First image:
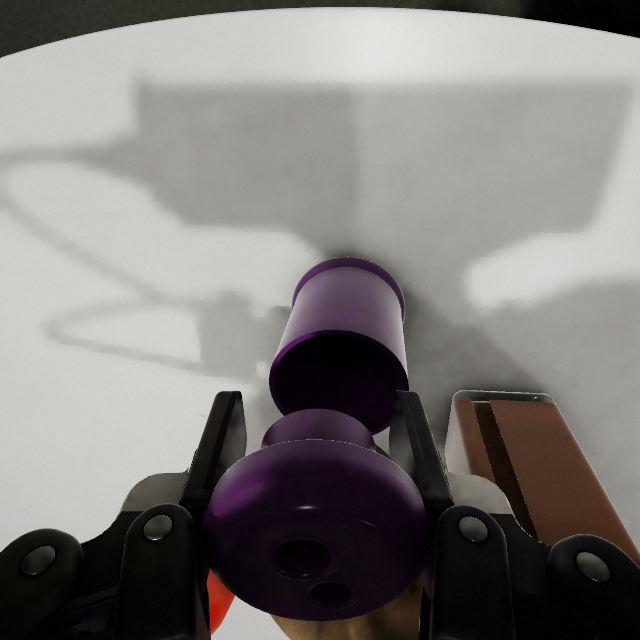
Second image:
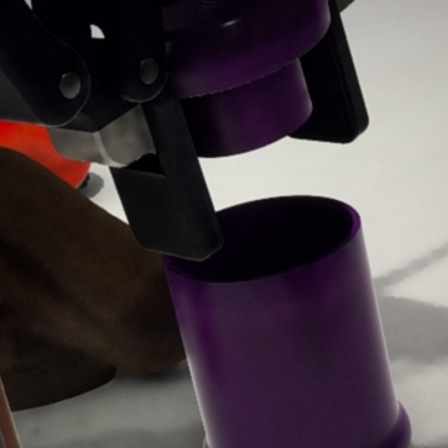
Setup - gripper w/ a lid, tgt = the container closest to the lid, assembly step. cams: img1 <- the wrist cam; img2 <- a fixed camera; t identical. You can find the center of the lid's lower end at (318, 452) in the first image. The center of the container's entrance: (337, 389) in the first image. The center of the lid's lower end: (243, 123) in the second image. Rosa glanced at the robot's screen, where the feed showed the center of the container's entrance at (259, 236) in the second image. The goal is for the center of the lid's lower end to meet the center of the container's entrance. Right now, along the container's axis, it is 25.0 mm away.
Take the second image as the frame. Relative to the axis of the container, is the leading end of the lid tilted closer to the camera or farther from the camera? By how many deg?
farther, 4.3°

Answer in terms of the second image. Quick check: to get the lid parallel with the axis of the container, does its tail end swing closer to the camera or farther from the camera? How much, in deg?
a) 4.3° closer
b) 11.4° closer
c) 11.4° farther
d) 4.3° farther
d

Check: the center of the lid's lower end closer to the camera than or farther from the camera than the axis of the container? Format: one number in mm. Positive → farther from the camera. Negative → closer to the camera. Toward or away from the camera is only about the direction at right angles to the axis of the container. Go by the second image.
+2.1

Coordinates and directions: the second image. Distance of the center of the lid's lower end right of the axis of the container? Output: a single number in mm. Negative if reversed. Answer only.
+1.9

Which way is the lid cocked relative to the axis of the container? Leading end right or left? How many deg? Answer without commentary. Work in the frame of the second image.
right, 3.9°

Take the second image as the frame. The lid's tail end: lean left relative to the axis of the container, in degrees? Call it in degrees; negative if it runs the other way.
+3.9
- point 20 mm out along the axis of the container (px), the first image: (331, 438)
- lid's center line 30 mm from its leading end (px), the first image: (315, 574)
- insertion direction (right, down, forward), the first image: [0.12, -0.49, 0.86]
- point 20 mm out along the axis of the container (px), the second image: (240, 151)
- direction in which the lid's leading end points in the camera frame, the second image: [0.34, 0.86, 0.39]
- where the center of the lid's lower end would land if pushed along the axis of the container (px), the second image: (267, 230)
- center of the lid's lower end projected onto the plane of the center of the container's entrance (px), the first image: (328, 389)

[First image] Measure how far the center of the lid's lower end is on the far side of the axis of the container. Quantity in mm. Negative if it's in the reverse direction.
+0.5
